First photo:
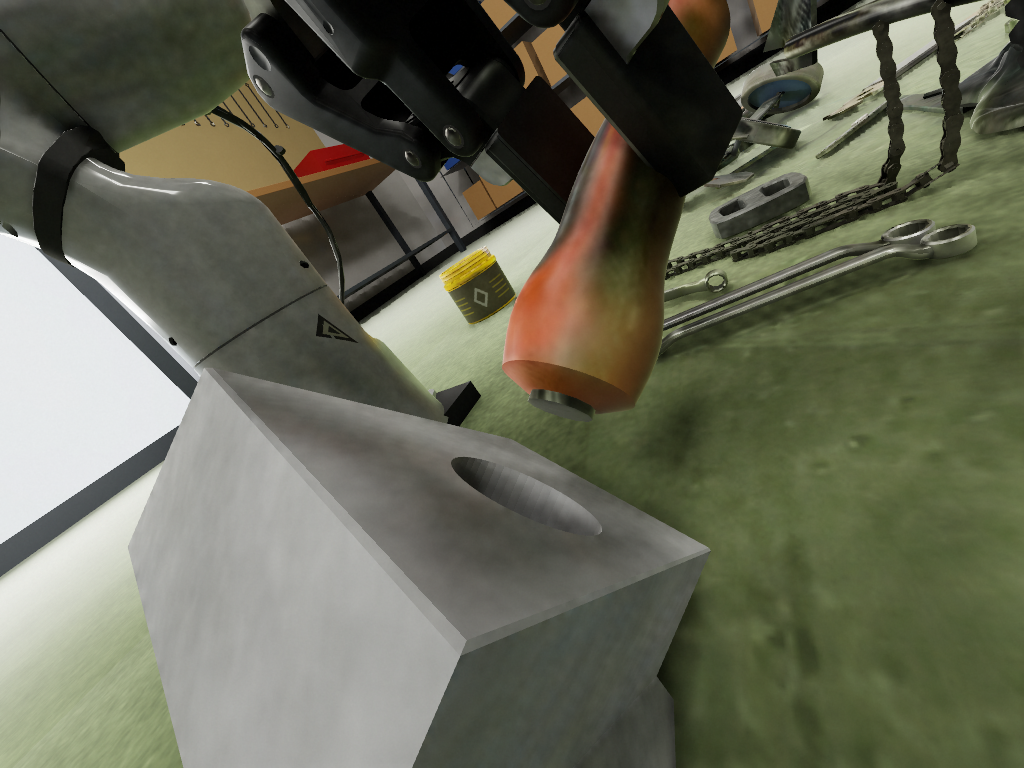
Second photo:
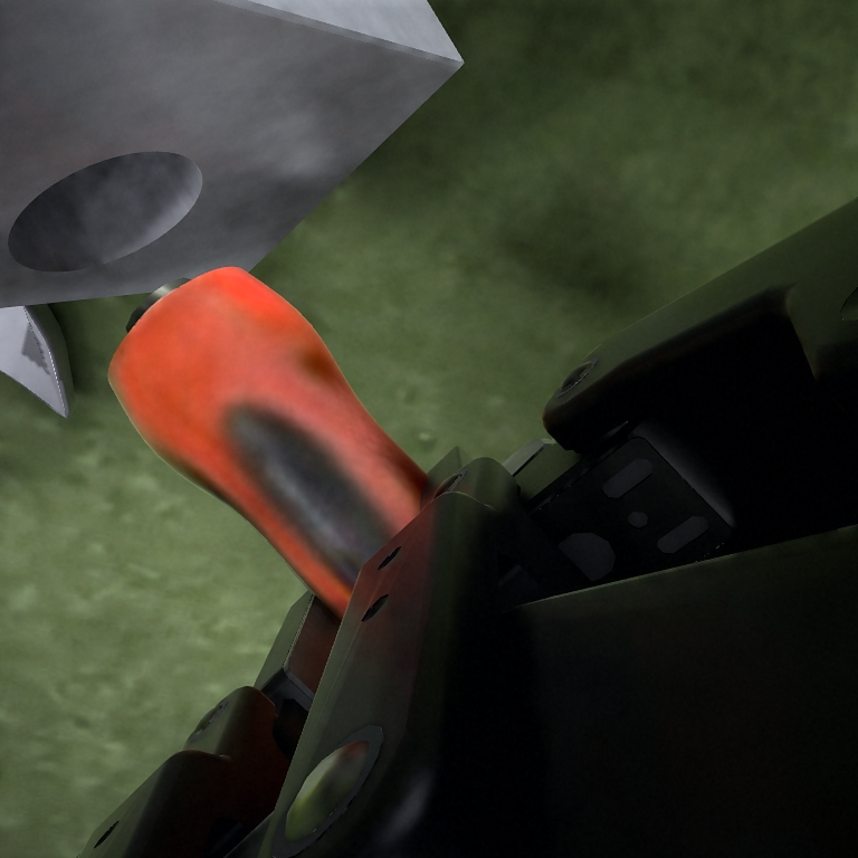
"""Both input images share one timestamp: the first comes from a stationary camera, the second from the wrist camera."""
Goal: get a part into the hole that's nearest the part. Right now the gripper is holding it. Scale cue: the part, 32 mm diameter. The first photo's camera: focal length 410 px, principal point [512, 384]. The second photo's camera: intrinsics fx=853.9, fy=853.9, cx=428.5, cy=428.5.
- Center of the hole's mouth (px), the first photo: [525, 491]
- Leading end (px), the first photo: [559, 410]
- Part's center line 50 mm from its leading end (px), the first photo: [621, 208]
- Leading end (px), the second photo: [161, 308]
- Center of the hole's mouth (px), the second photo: [110, 215]
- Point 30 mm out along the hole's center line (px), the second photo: [195, 370]
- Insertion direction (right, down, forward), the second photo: [-0.50, -0.86, 0.09]
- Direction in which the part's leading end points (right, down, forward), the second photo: [-0.68, -0.72, 0.09]
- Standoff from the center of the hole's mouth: 18.2 mm
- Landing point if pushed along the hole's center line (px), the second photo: [109, 214]
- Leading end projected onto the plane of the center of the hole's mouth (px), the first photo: [524, 491]
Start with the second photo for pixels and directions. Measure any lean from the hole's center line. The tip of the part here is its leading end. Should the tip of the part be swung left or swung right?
It should be swung right.
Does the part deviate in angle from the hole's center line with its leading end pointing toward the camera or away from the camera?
Away
